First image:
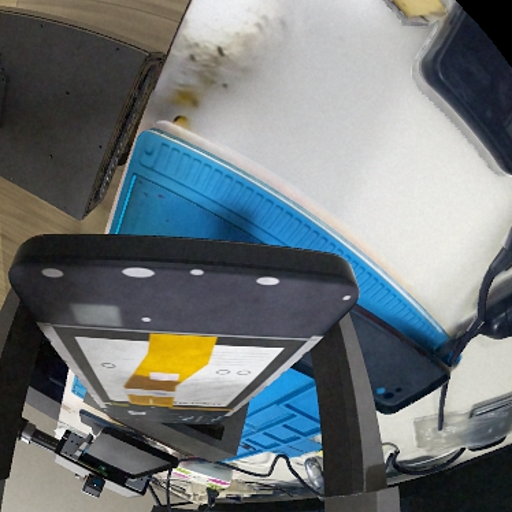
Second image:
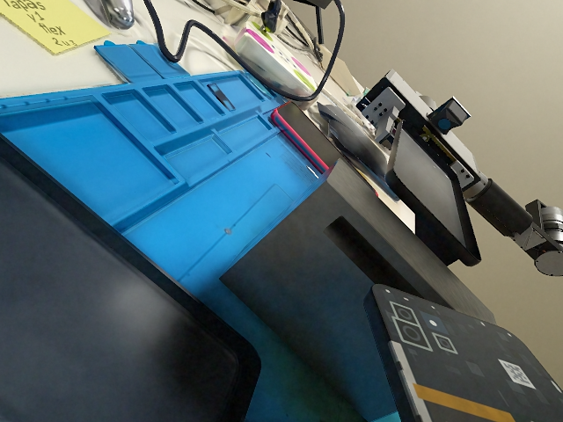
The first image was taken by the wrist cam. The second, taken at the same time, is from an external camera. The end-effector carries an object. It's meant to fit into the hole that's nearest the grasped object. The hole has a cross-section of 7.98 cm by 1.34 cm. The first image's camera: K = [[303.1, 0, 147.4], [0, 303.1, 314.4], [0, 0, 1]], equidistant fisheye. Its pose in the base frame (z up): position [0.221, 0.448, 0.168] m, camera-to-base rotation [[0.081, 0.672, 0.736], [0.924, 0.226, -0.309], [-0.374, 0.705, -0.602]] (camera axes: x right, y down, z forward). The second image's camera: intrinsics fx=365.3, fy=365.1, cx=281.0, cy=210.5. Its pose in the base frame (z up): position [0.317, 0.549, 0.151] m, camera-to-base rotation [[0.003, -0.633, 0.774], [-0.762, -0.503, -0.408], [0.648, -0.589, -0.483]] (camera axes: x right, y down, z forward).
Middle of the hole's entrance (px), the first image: (179, 413)
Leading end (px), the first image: (164, 417)
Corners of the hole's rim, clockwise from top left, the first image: (135, 383), (225, 426), (221, 441), (128, 398)
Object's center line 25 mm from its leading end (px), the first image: (165, 410)
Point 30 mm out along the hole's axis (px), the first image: (195, 402)
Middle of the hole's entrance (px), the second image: (388, 280)
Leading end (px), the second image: (439, 312)
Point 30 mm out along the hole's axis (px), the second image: (385, 320)
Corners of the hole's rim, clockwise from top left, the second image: (321, 231), (341, 214), (455, 329), (432, 341)
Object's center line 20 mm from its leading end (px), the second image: (460, 348)
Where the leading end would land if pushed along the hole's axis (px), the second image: (435, 284)
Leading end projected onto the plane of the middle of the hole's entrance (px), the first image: (154, 423)
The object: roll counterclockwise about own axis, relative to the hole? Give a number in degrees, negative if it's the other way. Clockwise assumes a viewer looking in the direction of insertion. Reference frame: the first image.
19
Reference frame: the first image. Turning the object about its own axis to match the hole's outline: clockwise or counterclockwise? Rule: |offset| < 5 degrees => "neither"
Clockwise
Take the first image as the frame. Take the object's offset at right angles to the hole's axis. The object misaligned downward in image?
Yes
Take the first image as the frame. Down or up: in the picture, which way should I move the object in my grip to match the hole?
up
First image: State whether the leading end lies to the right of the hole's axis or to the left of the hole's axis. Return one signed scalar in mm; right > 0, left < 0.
-19
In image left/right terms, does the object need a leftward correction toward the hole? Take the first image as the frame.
No
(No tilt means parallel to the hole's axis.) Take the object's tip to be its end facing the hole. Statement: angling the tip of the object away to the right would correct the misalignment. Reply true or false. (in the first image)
false
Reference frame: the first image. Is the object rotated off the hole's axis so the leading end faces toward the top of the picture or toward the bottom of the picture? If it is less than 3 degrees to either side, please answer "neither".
Up
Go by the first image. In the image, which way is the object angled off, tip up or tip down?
Tip up
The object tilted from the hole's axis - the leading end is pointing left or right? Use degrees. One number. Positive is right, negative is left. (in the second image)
-18
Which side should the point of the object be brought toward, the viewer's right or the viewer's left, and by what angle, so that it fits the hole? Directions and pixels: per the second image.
The viewer's right, 18°
